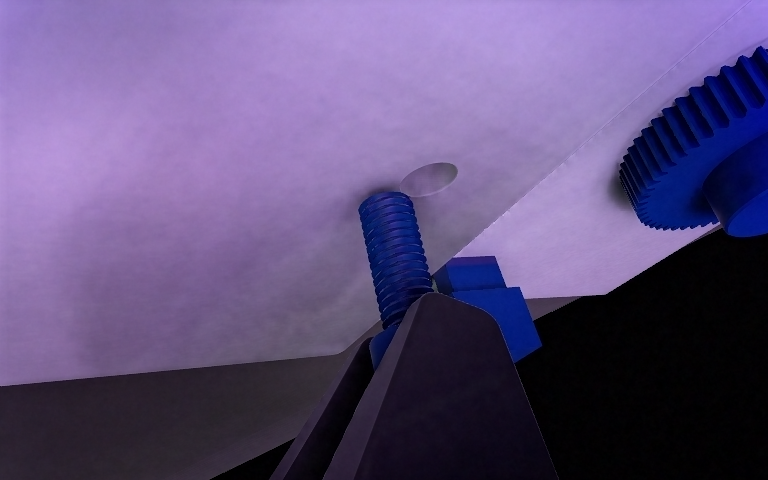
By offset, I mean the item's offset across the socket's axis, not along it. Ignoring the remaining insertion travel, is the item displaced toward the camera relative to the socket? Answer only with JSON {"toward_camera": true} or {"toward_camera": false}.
{"toward_camera": true}

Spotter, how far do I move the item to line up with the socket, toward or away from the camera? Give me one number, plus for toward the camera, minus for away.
-2.1 mm

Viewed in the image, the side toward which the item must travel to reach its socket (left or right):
Right

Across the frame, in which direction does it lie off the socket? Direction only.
left

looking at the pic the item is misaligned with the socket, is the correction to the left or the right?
to the right

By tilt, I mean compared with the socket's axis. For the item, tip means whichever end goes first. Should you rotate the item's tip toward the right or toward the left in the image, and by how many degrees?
Toward the left, 3°

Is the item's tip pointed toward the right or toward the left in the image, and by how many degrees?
Toward the right, 3°

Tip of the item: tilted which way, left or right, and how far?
3° to the right
